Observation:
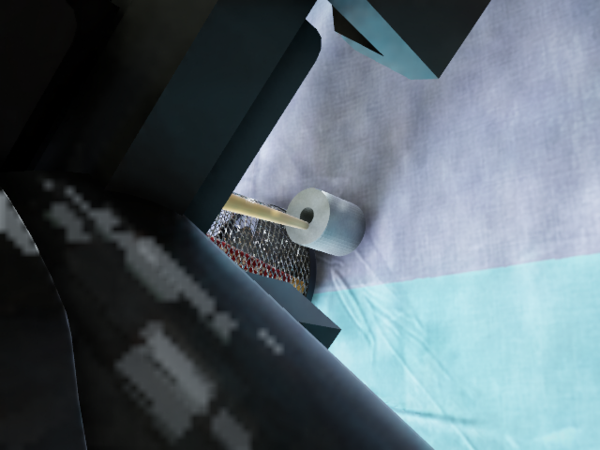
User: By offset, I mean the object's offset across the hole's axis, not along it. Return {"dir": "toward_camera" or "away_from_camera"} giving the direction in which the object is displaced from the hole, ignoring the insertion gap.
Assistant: {"dir": "toward_camera"}
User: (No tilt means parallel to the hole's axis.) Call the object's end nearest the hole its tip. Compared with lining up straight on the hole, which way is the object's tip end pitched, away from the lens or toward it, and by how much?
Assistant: Away from the lens, 16°
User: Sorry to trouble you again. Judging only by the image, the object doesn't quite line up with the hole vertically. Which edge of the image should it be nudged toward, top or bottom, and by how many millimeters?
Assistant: Top, 4.5 mm
